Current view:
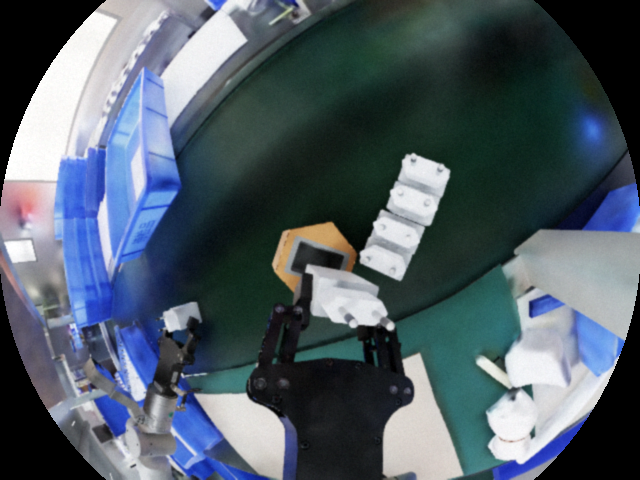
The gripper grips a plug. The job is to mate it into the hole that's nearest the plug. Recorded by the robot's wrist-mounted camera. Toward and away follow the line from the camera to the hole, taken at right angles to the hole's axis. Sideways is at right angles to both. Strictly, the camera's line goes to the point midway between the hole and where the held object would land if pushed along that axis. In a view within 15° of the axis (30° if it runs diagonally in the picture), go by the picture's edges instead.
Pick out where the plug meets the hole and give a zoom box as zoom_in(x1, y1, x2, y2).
zoom_in(260, 190, 430, 360)
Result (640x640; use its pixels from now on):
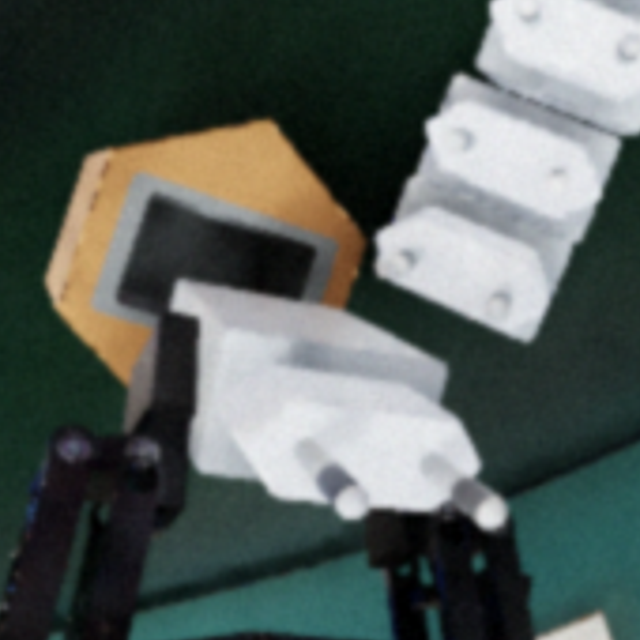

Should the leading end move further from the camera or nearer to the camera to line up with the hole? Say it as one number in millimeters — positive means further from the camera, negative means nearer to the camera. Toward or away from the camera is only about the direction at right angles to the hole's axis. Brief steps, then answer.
Leading end at (251, 347), hole at (219, 274)
Gap along the axis ≈ 4.6 mm
Pushed straight in, it lands at (245, 343)
Its miss has a component of 57.2 px further from the camera
Scale that way ≈ 4.56 px/mm
Offset = 57.2 / 4.56 = 12.5 mm
Answer: -12.5

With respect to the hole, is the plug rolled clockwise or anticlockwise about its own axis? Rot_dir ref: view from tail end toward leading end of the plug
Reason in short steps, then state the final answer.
Across its leading end, its midline runs from (239, 399) to (263, 294)
Matched to the hole, that would run from (233, 398) to (270, 296)
So it's rolled about 7° anticlockwise
Answer: anticlockwise

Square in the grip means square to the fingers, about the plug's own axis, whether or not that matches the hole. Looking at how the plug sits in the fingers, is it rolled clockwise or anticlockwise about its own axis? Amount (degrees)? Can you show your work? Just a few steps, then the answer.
Across its leading end, its midline runs from (239, 399) to (263, 294)
Square in the fingers, that would run from (236, 399) to (267, 295)
So it's rolled about 4° anticlockwise
Answer: 4 degrees anticlockwise

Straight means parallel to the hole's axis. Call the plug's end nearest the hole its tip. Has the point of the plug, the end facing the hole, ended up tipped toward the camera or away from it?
Away from it

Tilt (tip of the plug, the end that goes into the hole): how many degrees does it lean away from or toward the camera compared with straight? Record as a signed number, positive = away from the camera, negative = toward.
2°

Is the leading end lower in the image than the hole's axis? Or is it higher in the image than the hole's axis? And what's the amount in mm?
9.8 mm lower

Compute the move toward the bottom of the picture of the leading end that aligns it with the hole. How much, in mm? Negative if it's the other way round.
-9.8

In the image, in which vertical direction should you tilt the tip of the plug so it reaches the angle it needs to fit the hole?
Down

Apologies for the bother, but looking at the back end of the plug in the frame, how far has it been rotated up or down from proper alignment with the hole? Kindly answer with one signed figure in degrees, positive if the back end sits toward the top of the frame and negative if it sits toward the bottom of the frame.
-3°

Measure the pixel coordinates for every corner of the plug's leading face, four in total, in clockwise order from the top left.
(176, 277), (346, 309), (321, 411), (153, 385)

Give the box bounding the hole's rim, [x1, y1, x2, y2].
[113, 189, 318, 353]

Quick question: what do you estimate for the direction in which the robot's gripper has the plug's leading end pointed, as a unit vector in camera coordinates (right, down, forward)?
[-0.21, -0.04, 0.98]

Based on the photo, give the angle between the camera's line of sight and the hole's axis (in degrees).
16
